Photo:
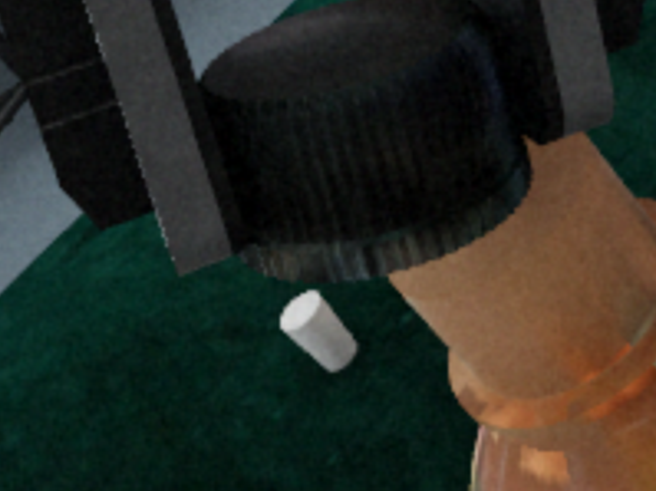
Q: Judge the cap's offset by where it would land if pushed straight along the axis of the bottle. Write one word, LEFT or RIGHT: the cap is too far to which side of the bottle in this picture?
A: LEFT
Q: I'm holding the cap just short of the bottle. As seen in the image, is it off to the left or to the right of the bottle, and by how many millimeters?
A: To the left, 7.7 mm
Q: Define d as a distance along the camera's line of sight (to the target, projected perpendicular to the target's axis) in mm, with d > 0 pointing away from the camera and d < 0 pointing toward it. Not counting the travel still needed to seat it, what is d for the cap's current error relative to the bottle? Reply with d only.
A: -2.2
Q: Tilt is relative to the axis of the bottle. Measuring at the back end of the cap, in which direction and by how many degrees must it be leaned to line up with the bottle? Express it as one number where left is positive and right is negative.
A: +23°
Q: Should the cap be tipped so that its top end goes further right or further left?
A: left
